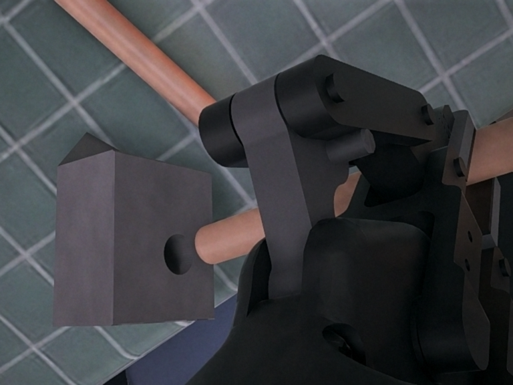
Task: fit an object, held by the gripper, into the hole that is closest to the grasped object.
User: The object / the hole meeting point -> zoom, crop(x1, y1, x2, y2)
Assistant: crop(120, 180, 260, 320)
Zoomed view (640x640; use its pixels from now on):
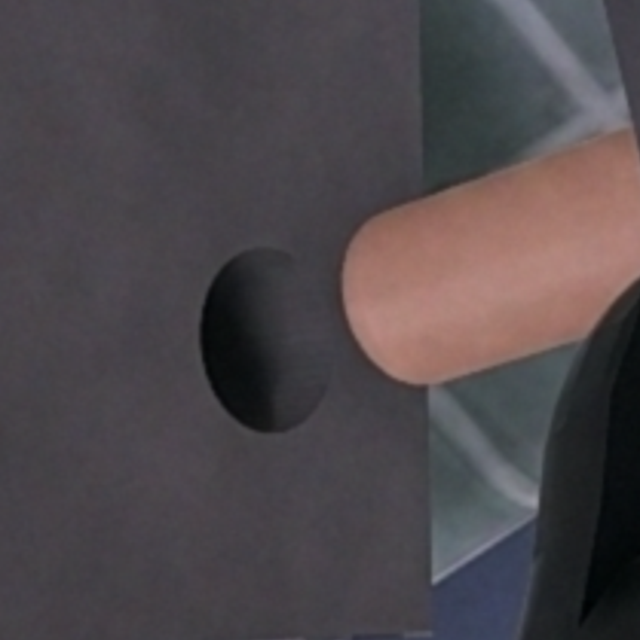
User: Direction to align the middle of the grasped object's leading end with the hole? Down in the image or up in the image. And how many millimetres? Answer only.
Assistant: 2 mm down
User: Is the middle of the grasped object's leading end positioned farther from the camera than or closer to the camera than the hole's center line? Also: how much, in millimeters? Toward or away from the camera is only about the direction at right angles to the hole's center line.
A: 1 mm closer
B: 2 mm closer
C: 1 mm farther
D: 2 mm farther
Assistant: D
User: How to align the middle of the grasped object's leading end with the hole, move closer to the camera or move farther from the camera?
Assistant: Closer
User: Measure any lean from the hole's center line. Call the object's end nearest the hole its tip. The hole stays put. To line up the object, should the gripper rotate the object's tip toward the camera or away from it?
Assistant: Rotate the tip 7° away from the camera.
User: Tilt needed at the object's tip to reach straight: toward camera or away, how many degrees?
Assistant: Away, 7°
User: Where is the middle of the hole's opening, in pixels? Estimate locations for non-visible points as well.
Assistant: (269, 340)
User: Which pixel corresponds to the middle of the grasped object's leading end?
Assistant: (382, 306)
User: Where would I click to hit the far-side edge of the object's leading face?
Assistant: (430, 302)
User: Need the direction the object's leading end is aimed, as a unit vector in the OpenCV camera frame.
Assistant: [-0.82, 0.31, 0.48]
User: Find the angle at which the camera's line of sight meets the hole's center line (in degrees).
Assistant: 45
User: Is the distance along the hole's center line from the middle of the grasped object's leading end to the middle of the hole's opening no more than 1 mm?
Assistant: No
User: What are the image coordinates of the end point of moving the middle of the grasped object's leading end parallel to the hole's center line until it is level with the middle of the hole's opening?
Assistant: (284, 319)
